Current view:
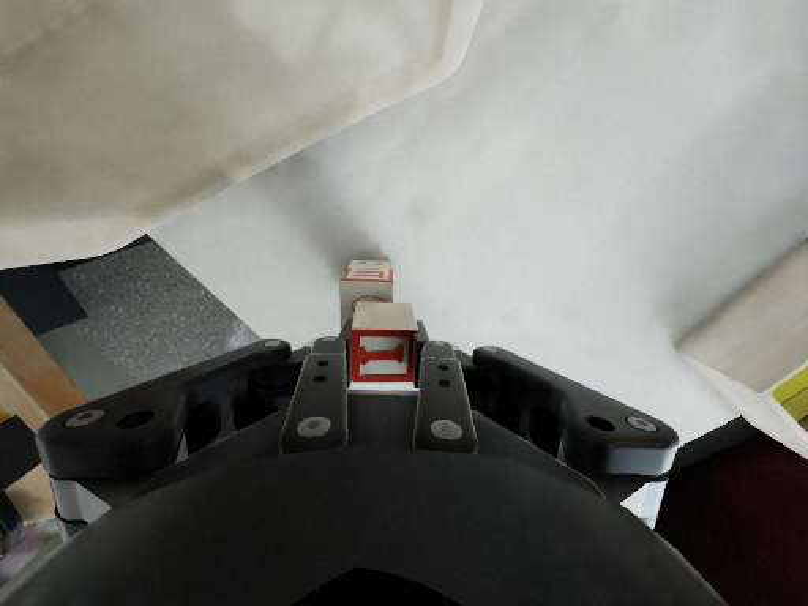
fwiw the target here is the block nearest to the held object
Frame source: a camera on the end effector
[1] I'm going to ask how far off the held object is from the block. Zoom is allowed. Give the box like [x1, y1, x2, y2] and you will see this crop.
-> [320, 250, 480, 410]
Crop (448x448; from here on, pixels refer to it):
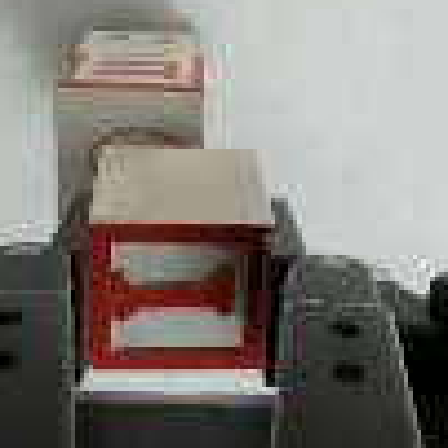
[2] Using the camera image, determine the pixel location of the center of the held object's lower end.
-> (177, 213)
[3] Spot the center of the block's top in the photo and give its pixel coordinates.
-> (129, 157)
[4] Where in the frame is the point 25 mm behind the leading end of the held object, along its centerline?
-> (179, 284)
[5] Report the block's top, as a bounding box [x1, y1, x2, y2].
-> [51, 82, 206, 227]
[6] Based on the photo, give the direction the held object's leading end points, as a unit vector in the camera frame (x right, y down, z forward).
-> [-0.08, -0.42, 0.90]
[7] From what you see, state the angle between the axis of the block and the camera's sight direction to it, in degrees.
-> 21 degrees
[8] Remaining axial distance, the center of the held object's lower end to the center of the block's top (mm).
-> Can't tell exactly from this far: about 2 to 19 mm. A closer look would settle it.
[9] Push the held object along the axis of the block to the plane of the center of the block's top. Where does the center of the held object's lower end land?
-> (178, 203)
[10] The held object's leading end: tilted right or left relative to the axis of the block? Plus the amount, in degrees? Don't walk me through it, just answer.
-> Left, 4 degrees
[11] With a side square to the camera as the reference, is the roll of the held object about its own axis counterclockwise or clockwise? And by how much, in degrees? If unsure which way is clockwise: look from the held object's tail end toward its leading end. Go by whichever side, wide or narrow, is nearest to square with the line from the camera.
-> Clockwise, 3 degrees
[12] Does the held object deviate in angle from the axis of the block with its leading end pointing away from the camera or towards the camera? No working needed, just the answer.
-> Towards
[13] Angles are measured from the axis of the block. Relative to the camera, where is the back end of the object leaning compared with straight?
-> Away from the camera
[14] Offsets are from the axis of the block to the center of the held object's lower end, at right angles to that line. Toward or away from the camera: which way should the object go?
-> Toward the camera
